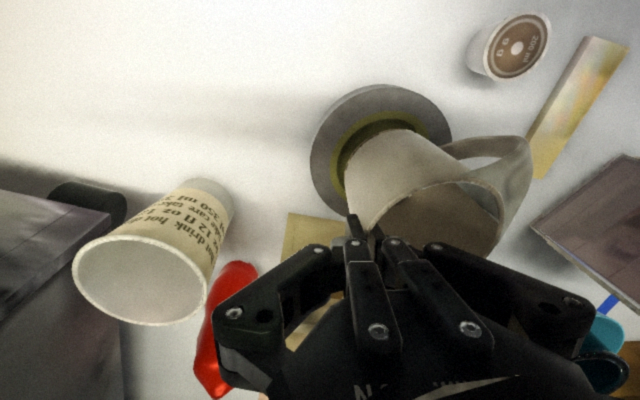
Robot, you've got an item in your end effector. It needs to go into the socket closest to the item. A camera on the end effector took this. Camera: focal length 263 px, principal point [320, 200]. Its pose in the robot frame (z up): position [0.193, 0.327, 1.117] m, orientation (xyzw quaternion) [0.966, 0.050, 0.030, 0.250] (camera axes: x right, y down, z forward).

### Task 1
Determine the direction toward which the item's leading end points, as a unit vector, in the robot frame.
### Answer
[-0.01, 0.02, -1.00]
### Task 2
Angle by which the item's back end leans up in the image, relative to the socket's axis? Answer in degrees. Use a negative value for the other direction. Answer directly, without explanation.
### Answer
-1
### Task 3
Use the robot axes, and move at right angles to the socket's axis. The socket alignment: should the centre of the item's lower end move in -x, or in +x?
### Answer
-x
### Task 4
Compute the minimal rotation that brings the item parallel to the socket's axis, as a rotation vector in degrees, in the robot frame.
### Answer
[-1, -1, 0]
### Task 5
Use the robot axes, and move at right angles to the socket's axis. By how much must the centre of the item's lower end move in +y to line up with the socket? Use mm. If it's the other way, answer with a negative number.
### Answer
4
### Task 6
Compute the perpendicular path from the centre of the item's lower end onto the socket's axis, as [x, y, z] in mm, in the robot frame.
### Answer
[-4.8, 4.1, 0.0]
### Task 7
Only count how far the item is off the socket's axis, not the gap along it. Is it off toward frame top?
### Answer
No
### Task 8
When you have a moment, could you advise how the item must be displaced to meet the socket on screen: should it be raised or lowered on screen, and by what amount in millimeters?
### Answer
Raised, 5 mm
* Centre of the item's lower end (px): [387, 172]
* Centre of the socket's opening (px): [380, 164]
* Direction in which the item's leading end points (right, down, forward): [-0.04, -0.51, 0.86]
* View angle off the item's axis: 30°
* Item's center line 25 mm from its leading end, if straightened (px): [394, 184]
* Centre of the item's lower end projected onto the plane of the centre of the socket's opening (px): [384, 168]
